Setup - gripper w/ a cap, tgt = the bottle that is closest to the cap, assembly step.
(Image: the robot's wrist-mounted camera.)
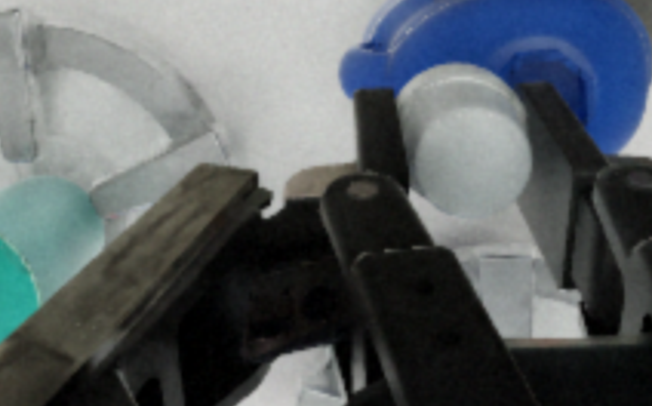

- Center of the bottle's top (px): [544, 101]
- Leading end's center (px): [453, 128]
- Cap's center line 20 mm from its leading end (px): [469, 158]
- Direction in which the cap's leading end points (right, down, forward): [0.06, -0.26, 0.96]
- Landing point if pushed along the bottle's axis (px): [451, 120]

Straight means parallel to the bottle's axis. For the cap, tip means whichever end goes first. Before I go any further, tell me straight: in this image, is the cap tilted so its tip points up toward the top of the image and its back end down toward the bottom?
Yes

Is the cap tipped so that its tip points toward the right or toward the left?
Its tip points toward the left.

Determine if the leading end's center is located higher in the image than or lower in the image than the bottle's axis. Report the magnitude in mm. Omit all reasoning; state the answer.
Lower, 4.0 mm

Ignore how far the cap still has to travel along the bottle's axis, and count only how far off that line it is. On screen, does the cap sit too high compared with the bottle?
No
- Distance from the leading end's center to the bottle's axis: 18.0 mm
